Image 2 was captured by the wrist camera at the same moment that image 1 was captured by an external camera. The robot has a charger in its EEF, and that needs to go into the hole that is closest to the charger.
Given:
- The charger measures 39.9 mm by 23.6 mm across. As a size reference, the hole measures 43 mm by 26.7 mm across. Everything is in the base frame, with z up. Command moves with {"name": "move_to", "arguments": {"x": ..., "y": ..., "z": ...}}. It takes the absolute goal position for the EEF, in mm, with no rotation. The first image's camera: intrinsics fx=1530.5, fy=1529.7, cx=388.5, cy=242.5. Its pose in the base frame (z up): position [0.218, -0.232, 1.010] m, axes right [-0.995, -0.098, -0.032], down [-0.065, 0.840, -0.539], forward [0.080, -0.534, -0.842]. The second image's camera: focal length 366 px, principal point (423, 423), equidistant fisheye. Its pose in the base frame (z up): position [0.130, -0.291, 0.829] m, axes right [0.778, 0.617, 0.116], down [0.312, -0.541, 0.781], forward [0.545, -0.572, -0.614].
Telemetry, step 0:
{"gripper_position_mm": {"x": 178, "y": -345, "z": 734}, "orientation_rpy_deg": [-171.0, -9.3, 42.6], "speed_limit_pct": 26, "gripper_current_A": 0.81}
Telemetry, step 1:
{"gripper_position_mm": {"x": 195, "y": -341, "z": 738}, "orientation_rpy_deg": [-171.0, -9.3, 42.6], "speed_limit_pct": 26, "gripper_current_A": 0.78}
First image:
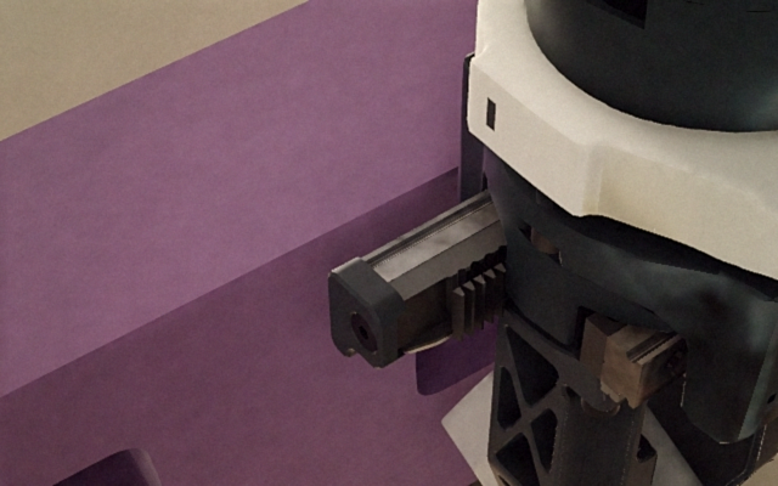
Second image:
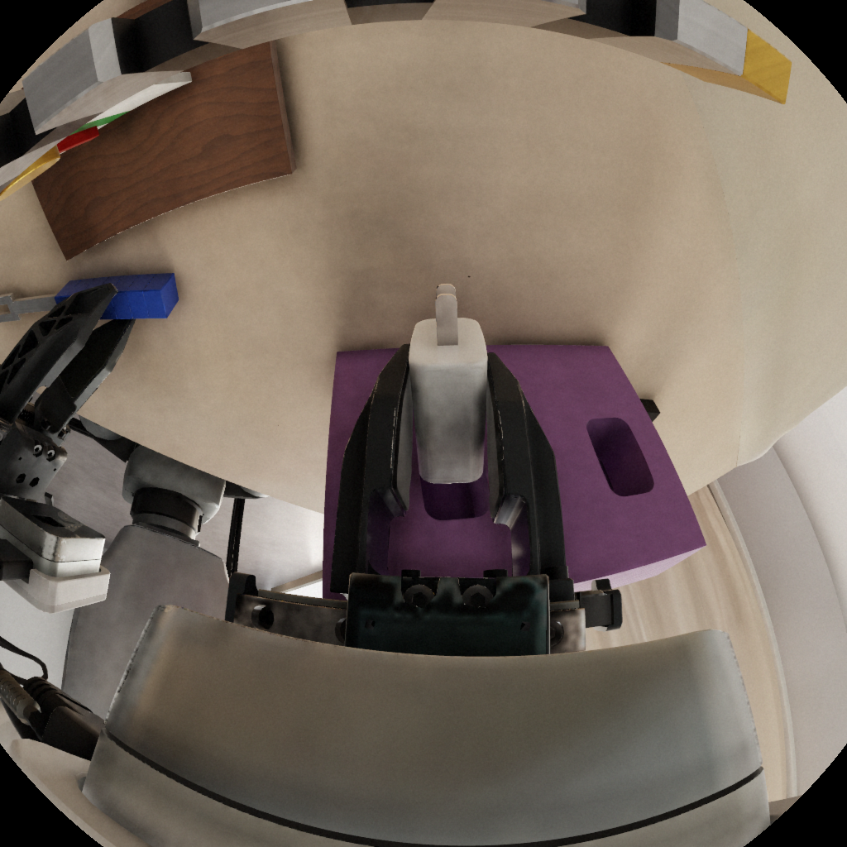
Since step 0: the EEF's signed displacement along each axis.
{"x": 17, "y": 4, "z": 4}

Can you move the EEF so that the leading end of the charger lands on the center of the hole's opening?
{"name": "move_to", "arguments": {"x": 202, "y": -349, "z": 742}}
